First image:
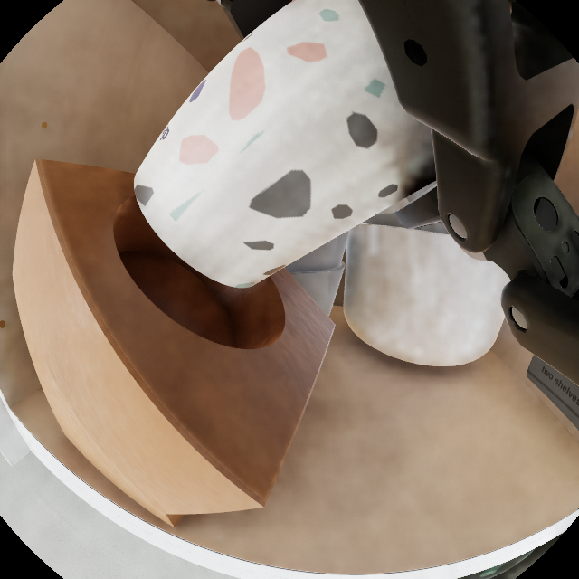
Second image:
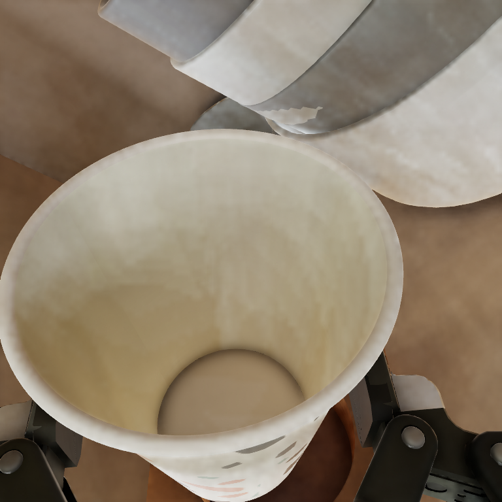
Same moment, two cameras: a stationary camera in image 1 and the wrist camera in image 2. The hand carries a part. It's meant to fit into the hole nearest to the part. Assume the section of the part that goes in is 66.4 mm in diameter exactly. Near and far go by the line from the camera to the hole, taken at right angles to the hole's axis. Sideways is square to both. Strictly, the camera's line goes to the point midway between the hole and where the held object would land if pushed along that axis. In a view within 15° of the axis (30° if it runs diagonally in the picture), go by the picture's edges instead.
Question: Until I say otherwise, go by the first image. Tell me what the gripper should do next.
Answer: Swing the part's back end 6° left, pivoting on its leading end. Move the part 10.6 mm right and 9.3 mm towards the camera. Then push it straight in.
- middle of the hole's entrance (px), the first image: (210, 259)
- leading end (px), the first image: (203, 219)
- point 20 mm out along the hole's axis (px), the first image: (248, 215)
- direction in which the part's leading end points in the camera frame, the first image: [-0.77, 0.55, 0.32]
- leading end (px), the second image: (233, 422)
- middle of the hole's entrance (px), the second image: (268, 433)
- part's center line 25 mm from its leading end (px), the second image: (229, 397)
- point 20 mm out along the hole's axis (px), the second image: (262, 417)
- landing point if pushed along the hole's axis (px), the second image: (235, 426)
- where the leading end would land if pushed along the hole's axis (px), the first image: (194, 231)
